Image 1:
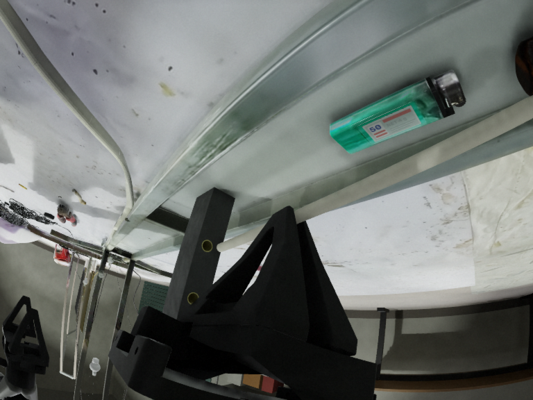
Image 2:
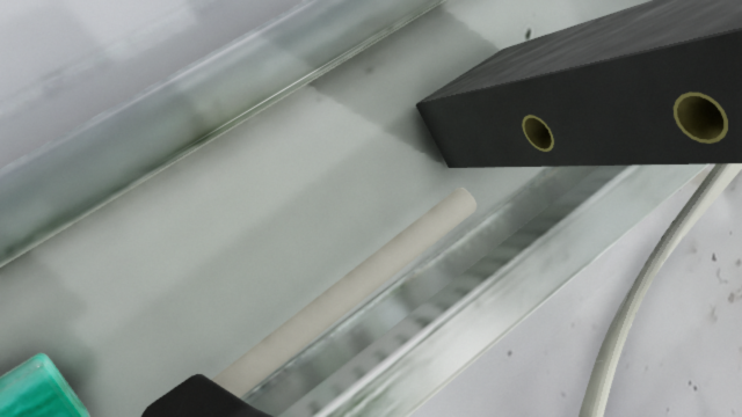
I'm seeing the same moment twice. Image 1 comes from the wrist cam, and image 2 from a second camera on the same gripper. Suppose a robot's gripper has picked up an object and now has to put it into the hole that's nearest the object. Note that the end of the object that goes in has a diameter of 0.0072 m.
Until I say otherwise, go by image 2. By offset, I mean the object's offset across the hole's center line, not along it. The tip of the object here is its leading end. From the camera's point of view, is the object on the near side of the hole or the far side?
The near side.
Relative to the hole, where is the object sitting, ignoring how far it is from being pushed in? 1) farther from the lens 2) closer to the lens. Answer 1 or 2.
2
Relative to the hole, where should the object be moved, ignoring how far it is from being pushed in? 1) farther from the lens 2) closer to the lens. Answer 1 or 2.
1
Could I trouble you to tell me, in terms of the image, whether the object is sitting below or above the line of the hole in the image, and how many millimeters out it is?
Below, 3 mm
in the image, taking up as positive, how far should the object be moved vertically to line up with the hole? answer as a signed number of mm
+3 mm
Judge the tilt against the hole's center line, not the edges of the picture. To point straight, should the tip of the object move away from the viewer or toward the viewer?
away
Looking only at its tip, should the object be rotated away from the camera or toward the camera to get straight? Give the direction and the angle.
Away from the camera, 5°
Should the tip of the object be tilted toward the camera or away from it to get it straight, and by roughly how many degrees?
Away from the camera, 5°
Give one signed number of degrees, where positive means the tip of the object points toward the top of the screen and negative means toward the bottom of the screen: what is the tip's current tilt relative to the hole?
2
